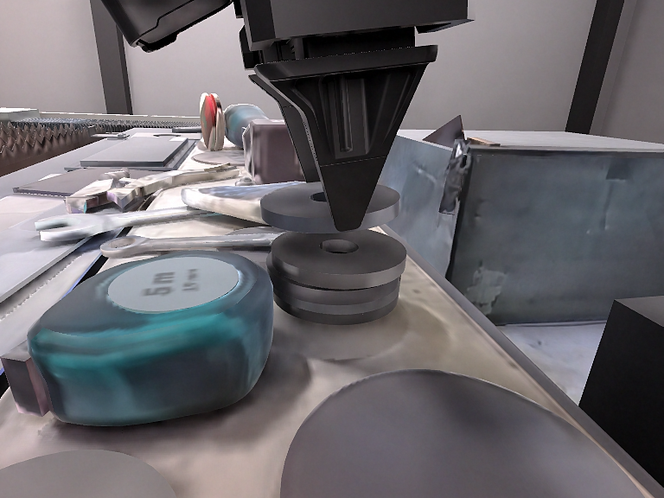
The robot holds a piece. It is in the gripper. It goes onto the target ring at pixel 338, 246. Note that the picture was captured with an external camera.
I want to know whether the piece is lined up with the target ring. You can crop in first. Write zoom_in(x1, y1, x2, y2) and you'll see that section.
zoom_in(190, 110, 480, 400)
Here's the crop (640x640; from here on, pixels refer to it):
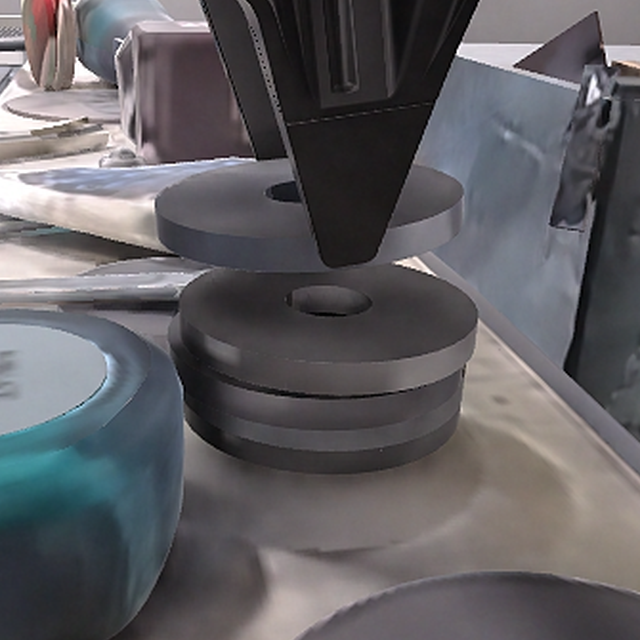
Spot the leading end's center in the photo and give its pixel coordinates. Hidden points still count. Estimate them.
[309, 220]
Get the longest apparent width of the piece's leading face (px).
305
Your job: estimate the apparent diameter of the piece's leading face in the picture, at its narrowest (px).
89
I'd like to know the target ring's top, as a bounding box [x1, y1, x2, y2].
[179, 255, 478, 363]
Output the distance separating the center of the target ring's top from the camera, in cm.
22.0 cm
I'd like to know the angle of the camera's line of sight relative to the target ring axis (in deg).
69
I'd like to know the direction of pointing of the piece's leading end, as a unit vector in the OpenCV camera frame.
[0.04, 0.92, 0.38]
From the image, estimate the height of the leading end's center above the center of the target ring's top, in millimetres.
19.4
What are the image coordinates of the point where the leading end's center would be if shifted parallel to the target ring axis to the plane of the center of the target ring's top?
[306, 294]
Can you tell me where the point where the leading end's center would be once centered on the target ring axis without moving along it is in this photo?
[332, 225]
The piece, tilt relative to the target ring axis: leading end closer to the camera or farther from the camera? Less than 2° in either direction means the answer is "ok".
ok
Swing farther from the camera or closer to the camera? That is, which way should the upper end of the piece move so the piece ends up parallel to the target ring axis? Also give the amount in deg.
1° farther
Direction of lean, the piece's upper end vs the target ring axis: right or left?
left
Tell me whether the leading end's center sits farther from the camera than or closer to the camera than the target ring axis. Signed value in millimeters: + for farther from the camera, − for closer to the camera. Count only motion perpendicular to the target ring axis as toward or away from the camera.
3.4
